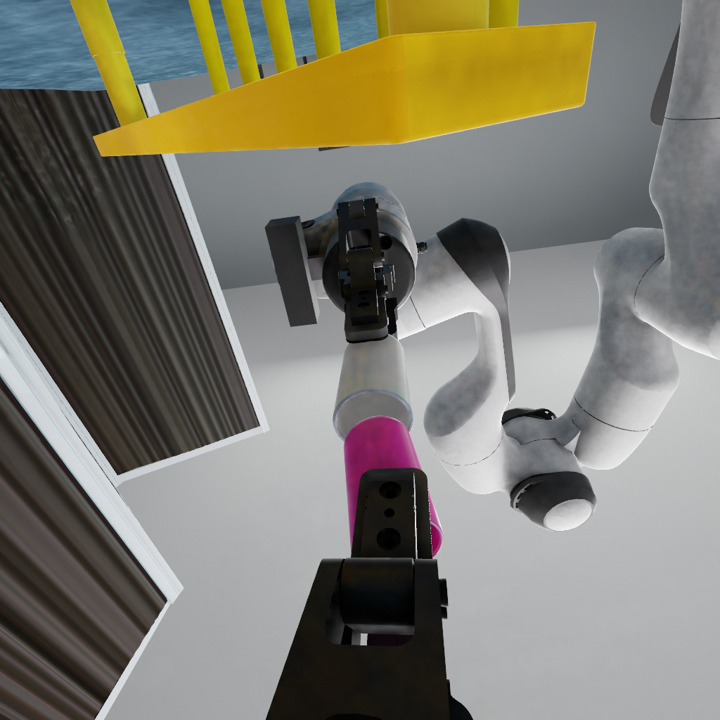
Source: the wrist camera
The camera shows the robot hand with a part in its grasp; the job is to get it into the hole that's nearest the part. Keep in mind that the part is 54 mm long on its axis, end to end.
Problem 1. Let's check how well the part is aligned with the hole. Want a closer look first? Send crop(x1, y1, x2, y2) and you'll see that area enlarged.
crop(290, 340, 440, 490)
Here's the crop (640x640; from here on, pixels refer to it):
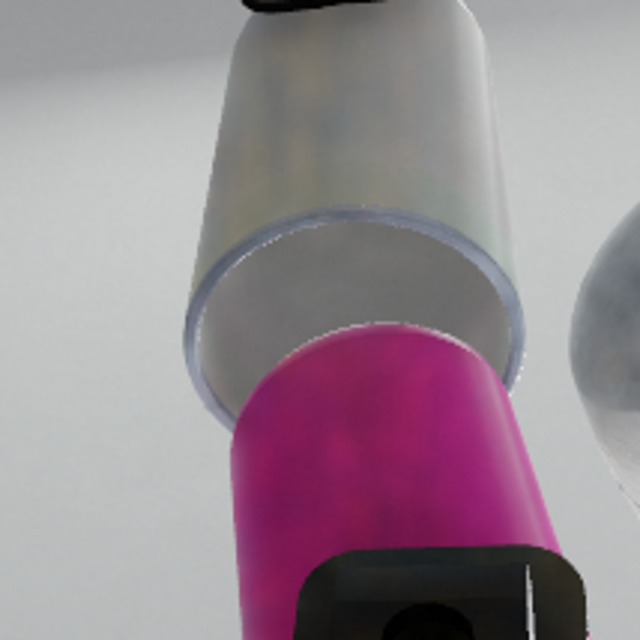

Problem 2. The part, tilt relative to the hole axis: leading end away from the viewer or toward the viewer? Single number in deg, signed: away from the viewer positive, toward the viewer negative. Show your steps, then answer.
Leading end at (366, 417)
10 mm back along its center line: (384, 484)
If it were straight, that would be at (369, 487)
The difference has a component of 1.7 px toward the viewer
At about 7.21 px/mm, that's 1.7 / 7.21 = 0.2 mm
Its back end leans asin(0.2 / 10) = 1° that way, so its leading end points away from the viewer
Answer: 1

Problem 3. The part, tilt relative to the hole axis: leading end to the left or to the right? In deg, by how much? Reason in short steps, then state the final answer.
Leading end at (366, 417)
10 mm back along its center line: (384, 484)
If it were straight, that would be at (369, 487)
The difference has a component of 16.0 px to the right
At about 9.99 px/mm, that's 16.0 / 9.99 = 1.6 mm
Its back end leans asin(1.6 / 10) = 9° that way, so its leading end points to the left
Answer: Left, 9°

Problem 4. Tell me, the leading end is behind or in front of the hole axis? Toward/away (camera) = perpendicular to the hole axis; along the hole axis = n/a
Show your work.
Leading end at (366, 417), hole at (354, 349)
Gap along the axis ≈ 3.2 mm
Pushed straight in, it lands at (365, 396)
Its miss has a component of 47.3 px away from the viewer
Scale that way ≈ 7.17 px/mm
Offset = 47.3 / 7.17 = 6.6 mm
Answer: Behind

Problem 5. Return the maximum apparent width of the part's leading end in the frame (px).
259 px

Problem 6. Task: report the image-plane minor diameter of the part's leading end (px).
193 px

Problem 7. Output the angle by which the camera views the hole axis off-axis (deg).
41°

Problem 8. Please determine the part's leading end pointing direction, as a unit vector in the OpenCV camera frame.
[-0.15, -0.51, 0.85]

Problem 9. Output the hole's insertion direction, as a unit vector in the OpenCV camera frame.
[0.01, -0.54, 0.84]
